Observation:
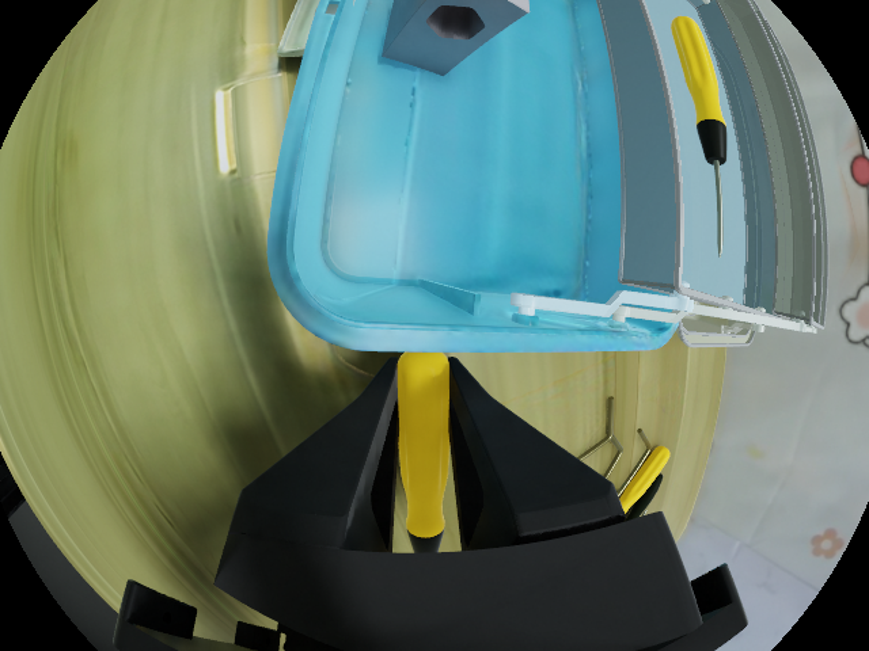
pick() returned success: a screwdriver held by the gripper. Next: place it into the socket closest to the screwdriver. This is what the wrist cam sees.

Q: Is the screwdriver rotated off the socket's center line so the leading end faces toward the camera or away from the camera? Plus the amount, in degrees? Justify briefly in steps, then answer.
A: Leading end at (423, 348)
50 mm back along its center line: (424, 475)
If it were straight, that would be at (414, 476)
The difference has a component of 1.2 px away from the camera
At about 1.46 px/mm, that's 1.2 / 1.46 = 0.8 mm
Its rear end leans asin(0.8 / 50) = 1° that way, so its leading end points toward the camera
Answer: toward, 1°

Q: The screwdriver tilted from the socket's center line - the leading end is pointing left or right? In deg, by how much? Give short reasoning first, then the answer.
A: Leading end at (423, 348)
50 mm back along its center line: (424, 475)
If it were straight, that would be at (414, 476)
The difference has a component of 10.1 px right
At about 2.65 px/mm, that's 10.1 / 2.65 = 3.8 mm
Its rear end leans asin(3.8 / 50) = 4° that way, so its leading end points left
Answer: left, 4°

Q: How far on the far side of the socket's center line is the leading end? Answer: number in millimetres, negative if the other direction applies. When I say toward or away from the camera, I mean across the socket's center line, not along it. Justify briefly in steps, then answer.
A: Leading end at (423, 348), socket at (455, 23)
Gap along the axis ≈ 129.4 mm
Pushed straight in, it lands at (450, 21)
Its miss has a component of 1.1 px toward the camera
Scale that way ≈ 1.55 px/mm
Offset = 1.1 / 1.55 = 0.7 mm
Answer: -0.7
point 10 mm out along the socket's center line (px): (454, 39)
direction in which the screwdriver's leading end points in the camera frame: [0.00, -0.99, -0.16]
